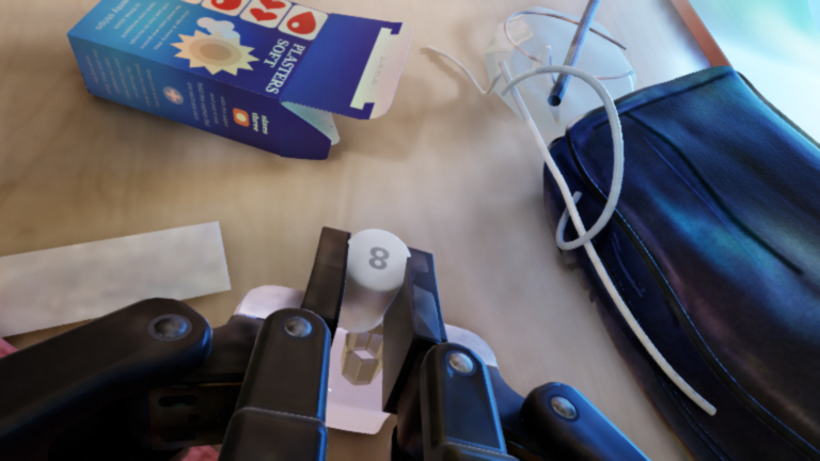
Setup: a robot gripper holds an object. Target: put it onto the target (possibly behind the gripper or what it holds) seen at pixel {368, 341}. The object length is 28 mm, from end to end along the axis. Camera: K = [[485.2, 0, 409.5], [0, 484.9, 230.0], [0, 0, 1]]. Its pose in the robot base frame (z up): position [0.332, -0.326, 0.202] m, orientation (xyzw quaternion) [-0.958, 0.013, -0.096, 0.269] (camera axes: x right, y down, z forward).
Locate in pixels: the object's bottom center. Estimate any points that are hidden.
(356, 303)

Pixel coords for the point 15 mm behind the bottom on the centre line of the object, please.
(367, 280)

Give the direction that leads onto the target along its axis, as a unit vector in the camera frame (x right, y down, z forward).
[-0.18, 0.52, 0.84]

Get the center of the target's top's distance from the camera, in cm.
14.4 cm

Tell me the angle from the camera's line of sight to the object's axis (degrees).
26

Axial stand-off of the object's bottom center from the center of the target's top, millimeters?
6 mm

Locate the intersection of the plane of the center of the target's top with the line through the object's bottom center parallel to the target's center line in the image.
(354, 311)

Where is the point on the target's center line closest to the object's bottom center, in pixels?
(370, 334)

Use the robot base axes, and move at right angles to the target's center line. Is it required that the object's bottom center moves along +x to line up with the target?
yes

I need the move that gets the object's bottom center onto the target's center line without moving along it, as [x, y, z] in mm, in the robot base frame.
[3.8, -9.4, 0.0]

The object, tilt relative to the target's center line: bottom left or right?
left

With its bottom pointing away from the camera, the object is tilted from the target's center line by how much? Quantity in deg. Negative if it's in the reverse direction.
-2

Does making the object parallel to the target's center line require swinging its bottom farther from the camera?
yes

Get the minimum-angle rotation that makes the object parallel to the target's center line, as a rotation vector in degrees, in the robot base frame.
[0, -7, 0]

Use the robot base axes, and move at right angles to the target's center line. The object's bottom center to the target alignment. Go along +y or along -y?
-y

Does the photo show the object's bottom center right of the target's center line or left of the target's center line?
left

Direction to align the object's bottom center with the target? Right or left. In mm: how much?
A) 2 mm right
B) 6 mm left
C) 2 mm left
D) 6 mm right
D

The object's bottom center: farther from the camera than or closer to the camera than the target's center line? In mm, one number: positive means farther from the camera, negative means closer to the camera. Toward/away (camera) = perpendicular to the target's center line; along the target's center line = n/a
+8

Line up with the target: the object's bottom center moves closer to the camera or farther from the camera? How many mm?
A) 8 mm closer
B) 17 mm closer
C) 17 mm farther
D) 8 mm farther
A
